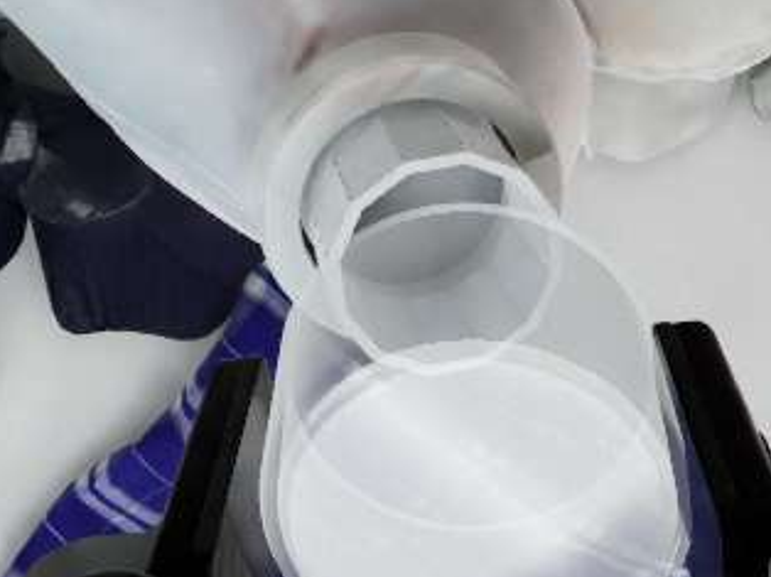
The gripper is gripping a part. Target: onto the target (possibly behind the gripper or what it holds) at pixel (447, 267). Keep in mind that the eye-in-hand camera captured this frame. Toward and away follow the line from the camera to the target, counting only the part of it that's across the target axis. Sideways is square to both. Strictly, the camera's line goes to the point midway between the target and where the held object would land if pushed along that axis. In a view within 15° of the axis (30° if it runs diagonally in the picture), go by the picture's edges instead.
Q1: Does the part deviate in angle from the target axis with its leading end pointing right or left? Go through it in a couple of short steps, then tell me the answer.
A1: Leading end at (468, 375)
20 mm back along its center line: (472, 482)
If it were straight, that would be at (517, 474)
The difference has a component of 43.5 px left
At about 9.59 px/mm, that's 43.5 / 9.59 = 4.5 mm
Its rear end leans asin(4.5 / 20) = 13° that way, so its leading end points right
Final answer: Right
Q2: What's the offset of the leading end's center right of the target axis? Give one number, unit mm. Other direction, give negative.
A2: -4.6
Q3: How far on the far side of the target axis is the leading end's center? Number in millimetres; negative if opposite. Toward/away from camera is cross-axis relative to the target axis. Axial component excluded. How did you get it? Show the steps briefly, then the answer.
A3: Leading end at (468, 375), target at (447, 267)
Gap along the axis ≈ 46.9 mm
Pushed straight on, it lands at (392, 224)
Its miss has a component of 63.6 px towards the camera
Scale that way ≈ 5.53 px/mm
Offset = 63.6 / 5.53 = 11.5 mm
Final answer: -11.5
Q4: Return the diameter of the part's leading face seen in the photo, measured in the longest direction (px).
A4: 379 px
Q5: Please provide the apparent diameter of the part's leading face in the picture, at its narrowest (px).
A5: 328 px
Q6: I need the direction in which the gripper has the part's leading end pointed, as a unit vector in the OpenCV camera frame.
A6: [0.05, -0.33, 0.94]
